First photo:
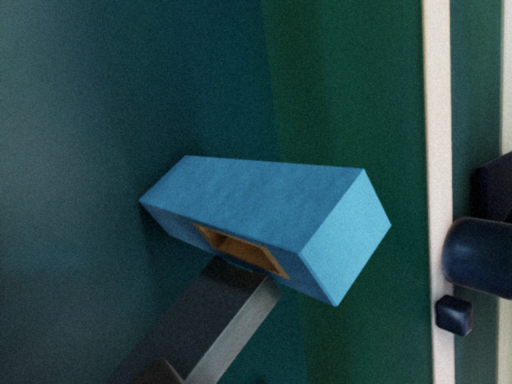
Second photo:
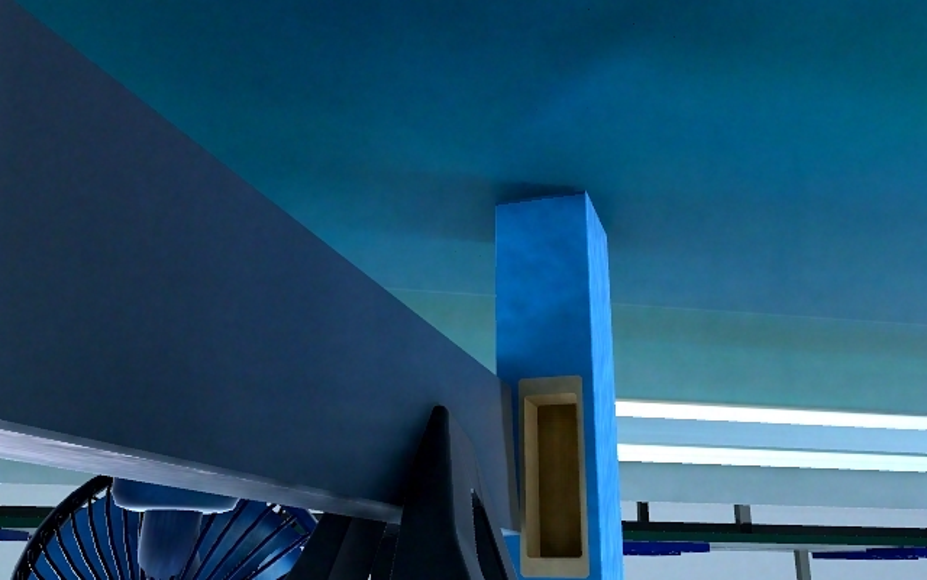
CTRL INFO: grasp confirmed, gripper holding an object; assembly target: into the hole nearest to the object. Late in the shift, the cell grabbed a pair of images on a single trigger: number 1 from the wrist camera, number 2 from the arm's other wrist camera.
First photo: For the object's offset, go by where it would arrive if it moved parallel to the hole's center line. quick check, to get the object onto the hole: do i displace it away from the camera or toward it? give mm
toward the camera, 10.3 mm

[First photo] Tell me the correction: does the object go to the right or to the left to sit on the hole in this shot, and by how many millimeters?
To the left, 8.2 millimeters

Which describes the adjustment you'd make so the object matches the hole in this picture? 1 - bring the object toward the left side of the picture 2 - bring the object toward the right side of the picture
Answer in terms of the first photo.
1

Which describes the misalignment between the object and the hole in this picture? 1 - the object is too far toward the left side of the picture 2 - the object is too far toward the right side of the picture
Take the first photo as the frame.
2
